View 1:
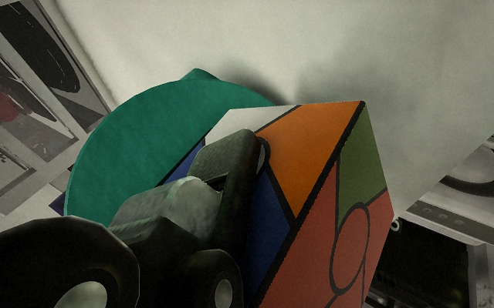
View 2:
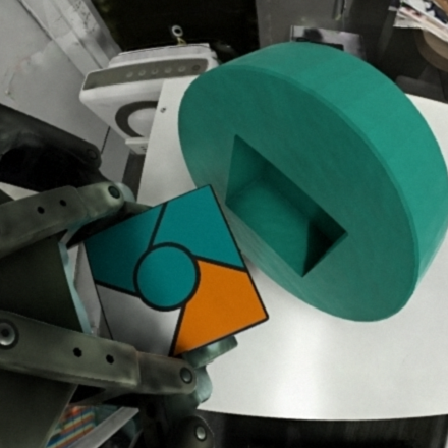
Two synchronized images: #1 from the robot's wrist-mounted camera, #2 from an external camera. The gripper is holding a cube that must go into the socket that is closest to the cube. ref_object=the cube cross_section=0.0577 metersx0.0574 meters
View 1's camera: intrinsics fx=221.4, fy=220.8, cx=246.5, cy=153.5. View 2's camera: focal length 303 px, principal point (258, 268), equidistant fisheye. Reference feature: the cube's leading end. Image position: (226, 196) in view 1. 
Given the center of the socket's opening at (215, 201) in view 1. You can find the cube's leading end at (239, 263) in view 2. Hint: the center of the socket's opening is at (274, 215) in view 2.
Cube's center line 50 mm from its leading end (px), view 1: (326, 237)
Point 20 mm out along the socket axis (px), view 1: (224, 207)
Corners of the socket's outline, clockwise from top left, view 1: (211, 126), (282, 193), (220, 277), (132, 211)
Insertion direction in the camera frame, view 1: [-0.35, 0.05, 0.94]
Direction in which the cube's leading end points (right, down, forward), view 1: [-0.67, -0.11, 0.74]
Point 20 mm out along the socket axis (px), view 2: (244, 241)
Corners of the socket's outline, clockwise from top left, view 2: (235, 133), (349, 234), (302, 278), (224, 204)
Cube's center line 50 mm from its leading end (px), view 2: (140, 305)
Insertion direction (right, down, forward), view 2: [0.68, -0.66, 0.32]
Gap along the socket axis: 28.2 mm
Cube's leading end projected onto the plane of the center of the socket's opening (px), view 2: (279, 226)
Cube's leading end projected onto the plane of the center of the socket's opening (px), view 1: (214, 189)
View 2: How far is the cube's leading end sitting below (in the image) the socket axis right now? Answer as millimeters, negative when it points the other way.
5.9
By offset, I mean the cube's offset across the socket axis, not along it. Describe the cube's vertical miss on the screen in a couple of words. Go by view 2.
Too far down
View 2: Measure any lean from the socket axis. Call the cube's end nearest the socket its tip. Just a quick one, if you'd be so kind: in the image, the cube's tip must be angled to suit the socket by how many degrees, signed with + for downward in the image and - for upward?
-20°
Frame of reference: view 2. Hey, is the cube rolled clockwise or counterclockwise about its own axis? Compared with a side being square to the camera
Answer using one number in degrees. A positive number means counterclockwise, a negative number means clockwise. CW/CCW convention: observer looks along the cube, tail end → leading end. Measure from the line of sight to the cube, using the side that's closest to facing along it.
12
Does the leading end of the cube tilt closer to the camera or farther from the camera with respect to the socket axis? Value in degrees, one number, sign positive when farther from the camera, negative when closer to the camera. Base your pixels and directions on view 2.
-12
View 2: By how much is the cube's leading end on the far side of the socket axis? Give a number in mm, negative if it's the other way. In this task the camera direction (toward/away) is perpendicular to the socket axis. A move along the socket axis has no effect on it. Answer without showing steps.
3.2
